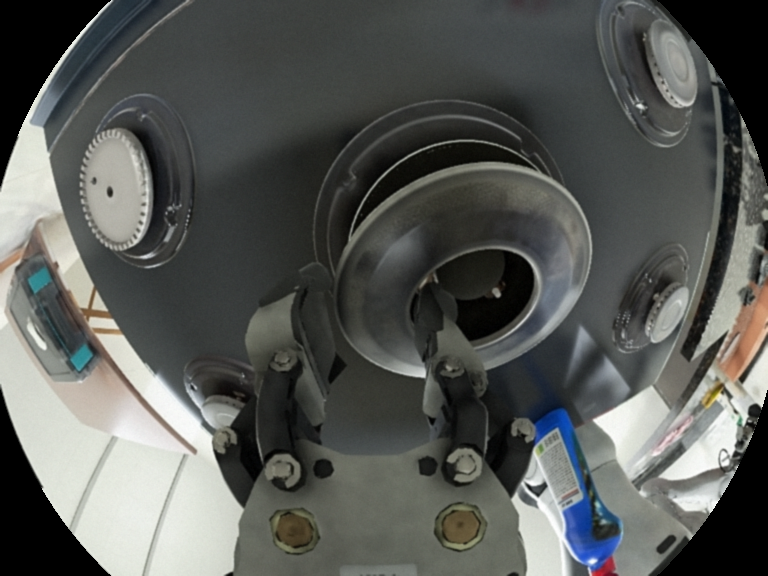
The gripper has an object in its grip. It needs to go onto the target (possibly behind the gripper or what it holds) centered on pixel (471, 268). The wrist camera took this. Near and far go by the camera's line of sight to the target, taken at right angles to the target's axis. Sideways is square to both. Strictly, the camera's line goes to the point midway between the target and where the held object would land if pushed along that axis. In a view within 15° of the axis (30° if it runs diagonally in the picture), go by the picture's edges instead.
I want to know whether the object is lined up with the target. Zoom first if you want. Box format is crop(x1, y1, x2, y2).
crop(250, 120, 680, 550)
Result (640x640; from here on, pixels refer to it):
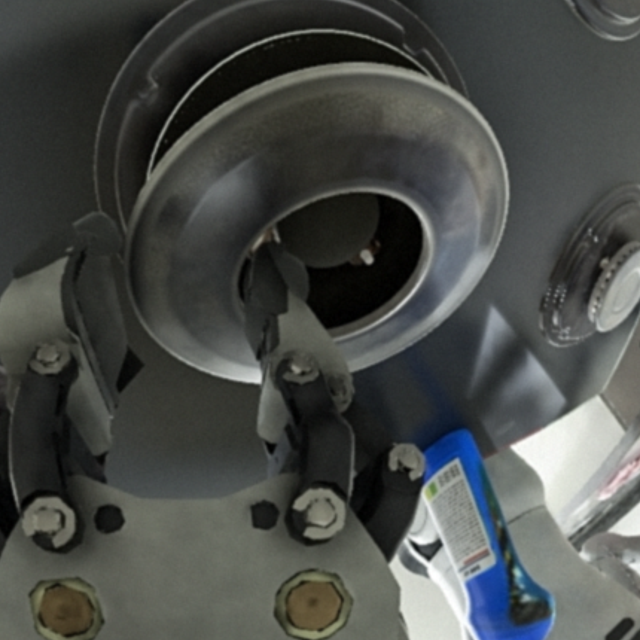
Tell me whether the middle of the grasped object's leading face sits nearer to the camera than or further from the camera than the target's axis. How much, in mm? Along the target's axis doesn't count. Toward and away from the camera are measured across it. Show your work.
Leading end at [334, 269], target at [330, 221]
Gap along the axis ≈ 20.3 mm
Pushed straight on, it lands at [318, 240]
Its miss has a component of 10.2 px further from the camera
Scale that way ≈ 2.3 px/mm
Offset = 10.2 / 2.3 = 4.4 mm
Answer: further, 4.4 mm
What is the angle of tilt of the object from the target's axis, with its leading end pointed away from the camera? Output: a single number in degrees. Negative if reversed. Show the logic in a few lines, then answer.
If it were straight, the object would be seen about 37° from end-on
It's seen about 48° from end-on
Its rear end leans 48 - 37 = 11° further from the camera, so its leading end points nearer to the camera
Answer: -11
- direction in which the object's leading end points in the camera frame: [-0.05, -0.65, 0.76]
